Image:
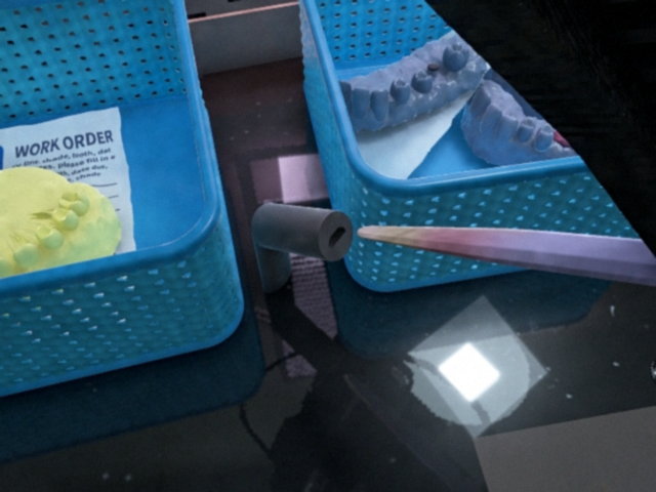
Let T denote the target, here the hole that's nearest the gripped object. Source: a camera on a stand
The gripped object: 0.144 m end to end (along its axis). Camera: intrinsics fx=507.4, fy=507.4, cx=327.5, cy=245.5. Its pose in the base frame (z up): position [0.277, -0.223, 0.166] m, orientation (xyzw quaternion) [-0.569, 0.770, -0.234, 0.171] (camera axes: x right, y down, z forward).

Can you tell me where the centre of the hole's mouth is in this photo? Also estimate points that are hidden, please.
(336, 236)
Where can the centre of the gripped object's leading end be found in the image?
(358, 230)
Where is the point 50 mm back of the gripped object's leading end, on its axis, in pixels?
(548, 251)
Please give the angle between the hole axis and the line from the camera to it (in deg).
47°
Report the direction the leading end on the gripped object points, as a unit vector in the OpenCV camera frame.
[-0.70, -0.10, 0.71]
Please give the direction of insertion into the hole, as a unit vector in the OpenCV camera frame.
[-0.71, -0.13, 0.69]
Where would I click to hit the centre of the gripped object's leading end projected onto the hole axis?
(361, 240)
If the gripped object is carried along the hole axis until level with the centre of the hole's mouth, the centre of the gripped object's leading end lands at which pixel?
(333, 227)
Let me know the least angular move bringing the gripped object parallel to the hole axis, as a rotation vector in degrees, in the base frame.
[1, -2, 0]
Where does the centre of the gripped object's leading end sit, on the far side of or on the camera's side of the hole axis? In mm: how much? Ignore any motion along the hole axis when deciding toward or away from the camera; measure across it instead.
camera's side, 1.7 mm
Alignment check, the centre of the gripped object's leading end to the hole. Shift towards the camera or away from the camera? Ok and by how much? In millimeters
away, 1.7 mm
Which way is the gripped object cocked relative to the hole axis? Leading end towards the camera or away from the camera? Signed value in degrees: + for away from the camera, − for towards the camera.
1
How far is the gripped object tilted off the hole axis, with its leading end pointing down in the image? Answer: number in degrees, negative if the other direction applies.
1
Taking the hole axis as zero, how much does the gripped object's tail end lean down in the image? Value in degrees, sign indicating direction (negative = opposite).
-1
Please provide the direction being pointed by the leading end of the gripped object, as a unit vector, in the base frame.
[0.66, 0.53, -0.53]
